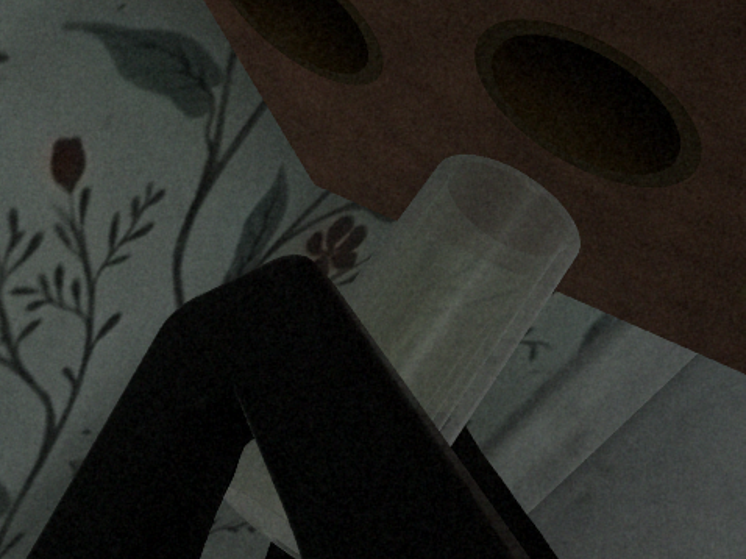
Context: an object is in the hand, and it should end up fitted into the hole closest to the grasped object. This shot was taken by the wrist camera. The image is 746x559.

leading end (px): [506, 210]
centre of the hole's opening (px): [582, 107]
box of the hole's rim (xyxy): [492, 35, 680, 174]
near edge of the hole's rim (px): [613, 61]
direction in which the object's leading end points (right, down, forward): [0.59, -0.74, 0.33]
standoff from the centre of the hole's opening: 8.7 mm
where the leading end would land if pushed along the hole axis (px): [554, 140]
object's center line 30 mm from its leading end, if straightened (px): [323, 476]
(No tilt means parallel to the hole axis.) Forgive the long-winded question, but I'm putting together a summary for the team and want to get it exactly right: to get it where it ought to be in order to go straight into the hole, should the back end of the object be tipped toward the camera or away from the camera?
Away
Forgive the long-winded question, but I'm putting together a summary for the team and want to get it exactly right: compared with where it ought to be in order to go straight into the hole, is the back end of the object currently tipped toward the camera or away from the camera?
Toward
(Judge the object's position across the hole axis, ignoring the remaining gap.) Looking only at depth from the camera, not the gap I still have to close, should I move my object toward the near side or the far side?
Toward the near side.
